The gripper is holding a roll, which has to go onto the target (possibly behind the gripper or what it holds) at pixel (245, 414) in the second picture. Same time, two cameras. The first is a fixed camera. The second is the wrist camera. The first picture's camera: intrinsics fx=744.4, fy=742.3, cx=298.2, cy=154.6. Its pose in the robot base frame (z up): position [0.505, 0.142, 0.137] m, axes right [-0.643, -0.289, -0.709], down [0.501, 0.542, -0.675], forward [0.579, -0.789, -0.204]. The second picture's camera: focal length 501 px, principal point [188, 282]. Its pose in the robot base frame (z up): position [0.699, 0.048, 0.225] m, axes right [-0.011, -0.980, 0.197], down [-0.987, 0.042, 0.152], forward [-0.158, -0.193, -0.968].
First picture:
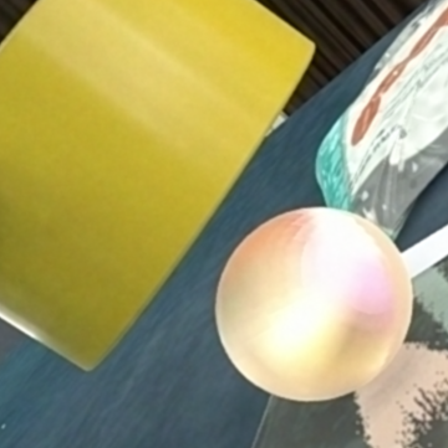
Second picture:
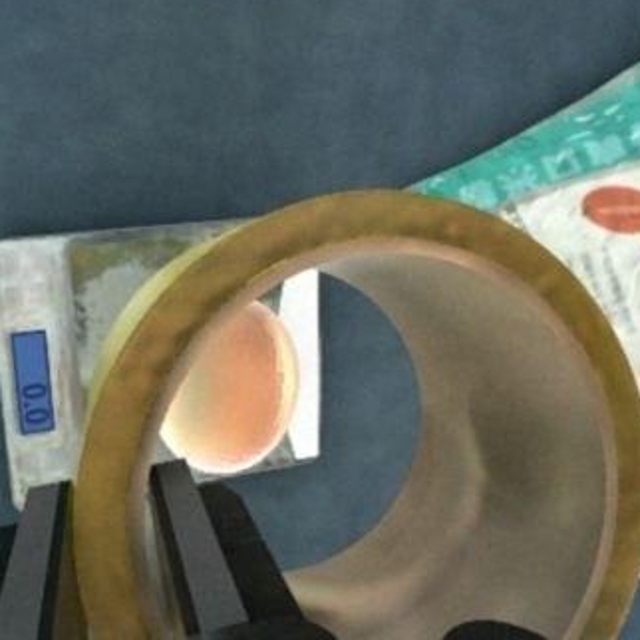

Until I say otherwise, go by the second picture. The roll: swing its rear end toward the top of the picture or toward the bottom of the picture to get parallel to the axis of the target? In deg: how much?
Down, 9°
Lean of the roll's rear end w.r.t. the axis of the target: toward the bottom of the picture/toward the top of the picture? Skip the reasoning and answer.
Up
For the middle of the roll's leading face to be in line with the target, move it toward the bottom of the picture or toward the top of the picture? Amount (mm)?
Down, 5 mm
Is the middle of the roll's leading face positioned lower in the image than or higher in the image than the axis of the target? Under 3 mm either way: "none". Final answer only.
Higher
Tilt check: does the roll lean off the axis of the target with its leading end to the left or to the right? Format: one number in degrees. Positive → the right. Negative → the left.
2
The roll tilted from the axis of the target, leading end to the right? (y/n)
Yes
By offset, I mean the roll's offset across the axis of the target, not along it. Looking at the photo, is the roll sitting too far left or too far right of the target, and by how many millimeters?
Too far right, 5 mm
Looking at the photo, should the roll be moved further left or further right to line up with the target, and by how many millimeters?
Further left, 5 mm
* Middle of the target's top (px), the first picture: [247, 242]
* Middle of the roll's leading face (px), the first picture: [203, 201]
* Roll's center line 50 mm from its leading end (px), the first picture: [42, 92]
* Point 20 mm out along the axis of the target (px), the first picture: [191, 192]
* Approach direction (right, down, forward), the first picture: [0.71, 0.67, 0.20]
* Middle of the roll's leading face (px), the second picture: [282, 418]
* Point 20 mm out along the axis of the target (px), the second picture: [269, 446]
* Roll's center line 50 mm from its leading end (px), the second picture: [387, 497]
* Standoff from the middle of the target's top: 15 mm
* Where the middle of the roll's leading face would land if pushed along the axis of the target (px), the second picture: [262, 397]
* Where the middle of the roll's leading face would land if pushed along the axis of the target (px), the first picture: [244, 237]
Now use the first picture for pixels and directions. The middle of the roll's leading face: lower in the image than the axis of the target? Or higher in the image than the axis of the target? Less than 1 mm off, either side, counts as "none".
none
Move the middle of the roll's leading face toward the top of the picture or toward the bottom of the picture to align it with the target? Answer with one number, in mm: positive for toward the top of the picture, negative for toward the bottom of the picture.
0
